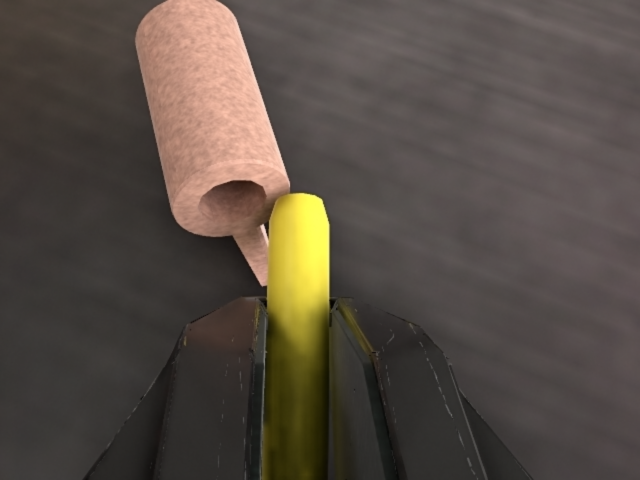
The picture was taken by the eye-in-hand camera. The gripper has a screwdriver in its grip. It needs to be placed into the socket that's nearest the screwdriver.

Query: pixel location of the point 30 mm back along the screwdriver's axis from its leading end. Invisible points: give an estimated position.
[296, 421]

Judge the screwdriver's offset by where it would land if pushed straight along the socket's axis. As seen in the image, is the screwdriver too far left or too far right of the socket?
Too far right

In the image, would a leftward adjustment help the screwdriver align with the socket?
Yes

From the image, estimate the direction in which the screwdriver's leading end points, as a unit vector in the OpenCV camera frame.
[0.00, -0.94, 0.34]

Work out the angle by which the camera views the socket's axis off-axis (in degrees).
55 deg

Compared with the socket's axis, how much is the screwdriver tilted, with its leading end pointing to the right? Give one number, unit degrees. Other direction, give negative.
17

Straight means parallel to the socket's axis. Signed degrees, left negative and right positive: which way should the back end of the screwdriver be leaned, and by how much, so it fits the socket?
+17°

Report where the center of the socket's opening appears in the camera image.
[232, 202]

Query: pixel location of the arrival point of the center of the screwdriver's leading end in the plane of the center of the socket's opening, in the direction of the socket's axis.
[297, 195]

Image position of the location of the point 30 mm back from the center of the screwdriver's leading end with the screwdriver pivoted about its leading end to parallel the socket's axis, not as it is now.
[364, 400]

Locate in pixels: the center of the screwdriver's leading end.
[299, 202]

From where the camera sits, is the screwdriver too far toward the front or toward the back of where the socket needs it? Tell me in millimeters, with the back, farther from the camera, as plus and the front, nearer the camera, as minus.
+2.8 mm

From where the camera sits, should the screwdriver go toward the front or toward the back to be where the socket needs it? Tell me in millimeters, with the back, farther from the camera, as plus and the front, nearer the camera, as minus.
-2.8 mm

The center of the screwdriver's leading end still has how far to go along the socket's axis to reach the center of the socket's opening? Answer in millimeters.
1.3 mm

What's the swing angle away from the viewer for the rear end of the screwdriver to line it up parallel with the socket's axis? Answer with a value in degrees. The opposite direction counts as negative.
-11

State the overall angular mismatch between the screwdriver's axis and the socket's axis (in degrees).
20 deg
